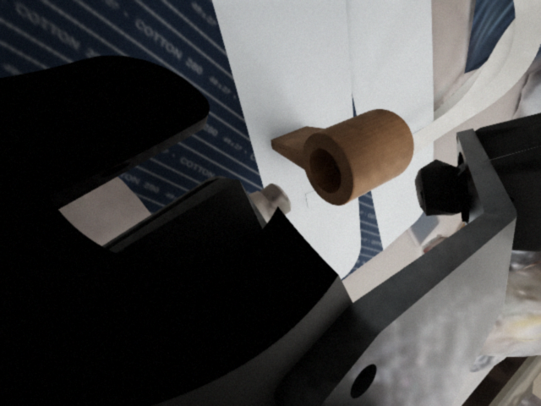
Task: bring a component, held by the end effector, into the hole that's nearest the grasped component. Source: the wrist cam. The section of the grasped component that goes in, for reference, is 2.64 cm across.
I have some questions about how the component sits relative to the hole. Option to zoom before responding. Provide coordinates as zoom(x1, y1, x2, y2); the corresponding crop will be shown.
zoom(250, 120, 360, 230)
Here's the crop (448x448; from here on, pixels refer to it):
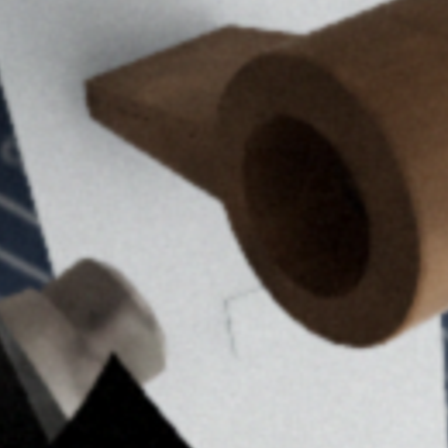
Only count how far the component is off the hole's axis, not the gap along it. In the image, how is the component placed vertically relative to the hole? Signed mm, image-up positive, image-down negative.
-3 mm
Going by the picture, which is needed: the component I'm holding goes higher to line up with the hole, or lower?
higher
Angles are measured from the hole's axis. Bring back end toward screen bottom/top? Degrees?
Toward screen top, 10°
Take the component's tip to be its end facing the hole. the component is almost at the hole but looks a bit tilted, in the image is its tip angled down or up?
its tip is angled up.
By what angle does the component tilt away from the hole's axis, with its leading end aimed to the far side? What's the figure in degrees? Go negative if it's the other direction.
1
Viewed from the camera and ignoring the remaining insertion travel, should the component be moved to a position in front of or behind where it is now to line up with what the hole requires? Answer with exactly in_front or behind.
in_front
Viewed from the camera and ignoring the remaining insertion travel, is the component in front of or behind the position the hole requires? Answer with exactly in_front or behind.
behind
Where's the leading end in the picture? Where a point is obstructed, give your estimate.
[130, 309]
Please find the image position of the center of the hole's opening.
[299, 210]
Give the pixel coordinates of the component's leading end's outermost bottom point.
[167, 363]
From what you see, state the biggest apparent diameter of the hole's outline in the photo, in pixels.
193
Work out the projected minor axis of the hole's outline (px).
110
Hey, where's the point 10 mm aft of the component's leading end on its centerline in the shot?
[81, 344]
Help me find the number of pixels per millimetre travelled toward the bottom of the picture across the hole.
6.9
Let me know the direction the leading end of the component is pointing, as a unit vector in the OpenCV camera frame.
[0.80, -0.57, 0.22]
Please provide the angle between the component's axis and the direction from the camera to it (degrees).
73
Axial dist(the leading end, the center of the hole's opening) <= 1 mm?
no
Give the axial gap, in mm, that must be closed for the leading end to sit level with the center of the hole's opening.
24 mm
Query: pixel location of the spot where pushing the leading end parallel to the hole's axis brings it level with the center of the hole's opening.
[253, 251]
